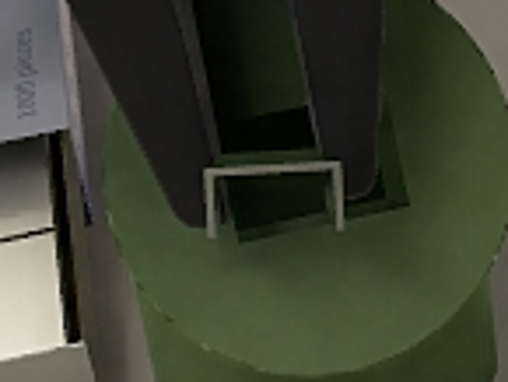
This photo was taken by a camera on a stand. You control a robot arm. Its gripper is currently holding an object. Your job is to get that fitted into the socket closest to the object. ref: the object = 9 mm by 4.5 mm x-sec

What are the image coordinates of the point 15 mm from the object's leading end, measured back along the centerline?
(274, 190)
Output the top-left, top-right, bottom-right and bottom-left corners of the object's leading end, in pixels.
(217, 154), (328, 147), (331, 203), (220, 210)
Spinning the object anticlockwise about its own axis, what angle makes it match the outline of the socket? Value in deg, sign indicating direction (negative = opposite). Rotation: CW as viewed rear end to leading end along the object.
9
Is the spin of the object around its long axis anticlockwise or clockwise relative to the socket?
clockwise
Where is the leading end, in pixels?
(274, 179)
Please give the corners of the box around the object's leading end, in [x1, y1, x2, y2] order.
[217, 147, 331, 210]
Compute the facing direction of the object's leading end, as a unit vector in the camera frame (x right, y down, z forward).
[-0.03, 0.06, 1.00]
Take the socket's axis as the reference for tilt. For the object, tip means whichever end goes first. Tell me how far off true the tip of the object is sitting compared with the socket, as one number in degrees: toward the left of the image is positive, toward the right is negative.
-4°
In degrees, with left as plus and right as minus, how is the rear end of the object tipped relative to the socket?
+4°
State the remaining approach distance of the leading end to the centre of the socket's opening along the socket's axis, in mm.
Hard to tell when looking along the axis: roughly 0 to 9 mm. A look from the side would help.
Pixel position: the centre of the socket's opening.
(312, 165)
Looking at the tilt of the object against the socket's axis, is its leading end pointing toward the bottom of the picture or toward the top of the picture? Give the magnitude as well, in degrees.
1 degree up
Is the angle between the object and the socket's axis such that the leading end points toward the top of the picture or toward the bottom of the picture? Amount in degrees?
1 degree up
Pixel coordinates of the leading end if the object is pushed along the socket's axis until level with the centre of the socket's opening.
(273, 178)
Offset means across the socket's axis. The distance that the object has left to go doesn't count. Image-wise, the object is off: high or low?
Low
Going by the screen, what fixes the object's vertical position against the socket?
Bring it higher
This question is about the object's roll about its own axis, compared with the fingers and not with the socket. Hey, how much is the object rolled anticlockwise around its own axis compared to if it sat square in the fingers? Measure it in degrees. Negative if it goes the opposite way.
-9
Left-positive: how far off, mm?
3.2 mm
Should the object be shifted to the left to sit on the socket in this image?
No
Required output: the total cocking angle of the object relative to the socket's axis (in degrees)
4
